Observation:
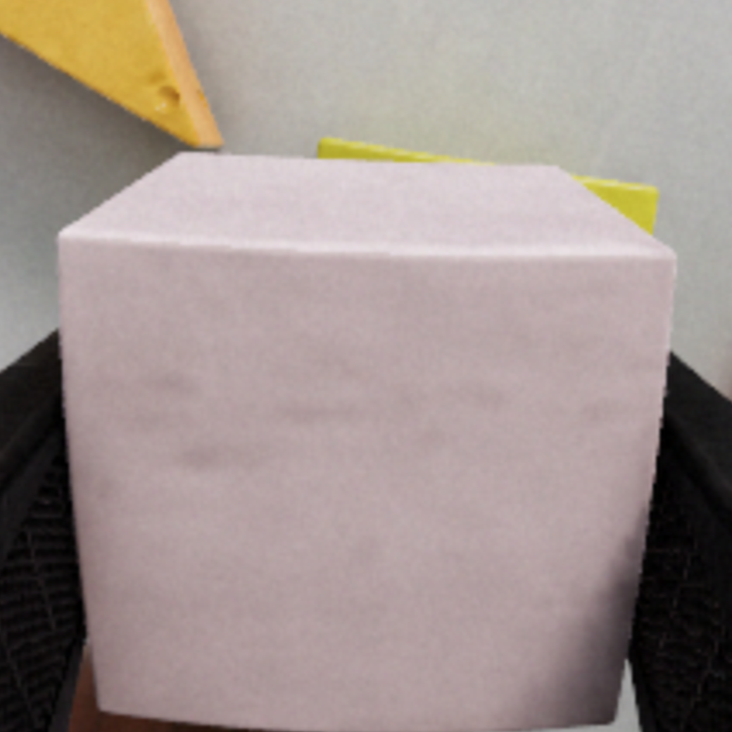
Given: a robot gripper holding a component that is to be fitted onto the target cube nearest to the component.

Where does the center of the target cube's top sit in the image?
[466, 335]
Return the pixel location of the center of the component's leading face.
[363, 341]
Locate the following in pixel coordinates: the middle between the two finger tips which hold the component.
[363, 372]
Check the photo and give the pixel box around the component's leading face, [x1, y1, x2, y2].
[179, 151, 558, 501]
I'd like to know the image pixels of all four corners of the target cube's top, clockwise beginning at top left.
[317, 134], [663, 186], [605, 510], [265, 470]
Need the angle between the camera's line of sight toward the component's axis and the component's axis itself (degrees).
19 degrees
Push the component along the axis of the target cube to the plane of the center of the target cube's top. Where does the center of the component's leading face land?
[363, 332]
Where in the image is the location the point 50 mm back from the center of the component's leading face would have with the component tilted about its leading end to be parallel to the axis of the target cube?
[359, 433]
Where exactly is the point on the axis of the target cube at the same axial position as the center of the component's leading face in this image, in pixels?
[471, 344]
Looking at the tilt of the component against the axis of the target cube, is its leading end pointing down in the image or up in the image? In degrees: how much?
up, 8 degrees
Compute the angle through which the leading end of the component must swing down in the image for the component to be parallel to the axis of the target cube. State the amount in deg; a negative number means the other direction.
8
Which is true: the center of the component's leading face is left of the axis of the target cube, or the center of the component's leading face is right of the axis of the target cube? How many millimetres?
left, 17 mm
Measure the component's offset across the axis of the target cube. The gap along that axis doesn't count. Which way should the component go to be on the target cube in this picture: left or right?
right
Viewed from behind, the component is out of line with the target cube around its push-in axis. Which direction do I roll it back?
Clockwise
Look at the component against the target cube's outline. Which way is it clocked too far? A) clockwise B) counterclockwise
B
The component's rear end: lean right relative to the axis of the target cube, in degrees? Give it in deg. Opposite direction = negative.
0
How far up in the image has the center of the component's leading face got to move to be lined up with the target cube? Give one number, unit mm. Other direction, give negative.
-1
